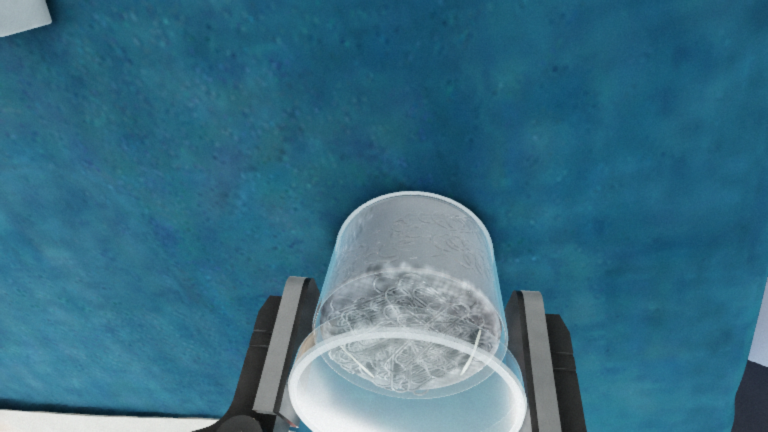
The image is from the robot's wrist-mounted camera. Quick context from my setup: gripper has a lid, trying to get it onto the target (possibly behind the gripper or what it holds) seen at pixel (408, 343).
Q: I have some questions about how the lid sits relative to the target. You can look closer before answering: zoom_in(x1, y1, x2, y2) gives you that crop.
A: zoom_in(190, 12, 610, 432)
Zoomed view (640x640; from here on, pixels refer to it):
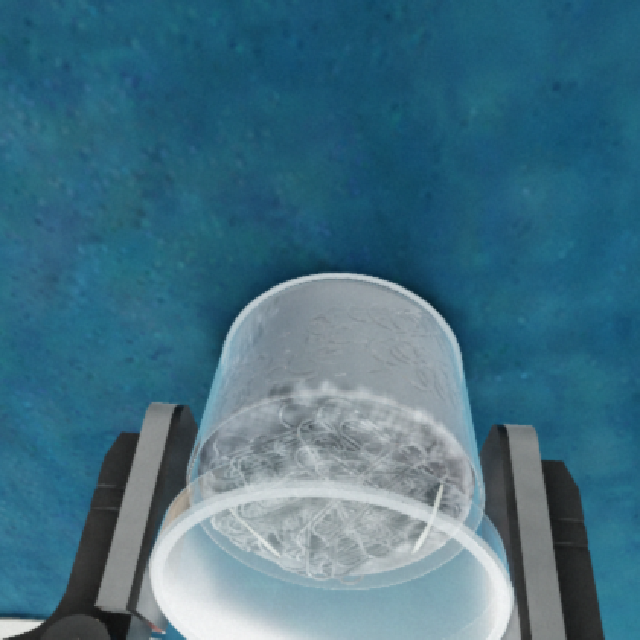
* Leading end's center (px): [328, 567]
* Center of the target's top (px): [332, 505]
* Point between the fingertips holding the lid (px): [336, 442]
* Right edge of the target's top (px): [484, 517]
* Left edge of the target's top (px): [184, 493]
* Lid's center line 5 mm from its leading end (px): [326, 593]
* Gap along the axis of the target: 15 mm
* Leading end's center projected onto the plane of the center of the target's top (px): [332, 496]
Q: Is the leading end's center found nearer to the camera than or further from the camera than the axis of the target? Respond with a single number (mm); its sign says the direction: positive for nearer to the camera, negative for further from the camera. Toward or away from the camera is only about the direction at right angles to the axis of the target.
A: 3
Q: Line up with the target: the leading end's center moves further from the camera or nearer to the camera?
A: Further
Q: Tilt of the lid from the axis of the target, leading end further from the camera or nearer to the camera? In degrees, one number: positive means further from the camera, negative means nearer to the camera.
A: -1
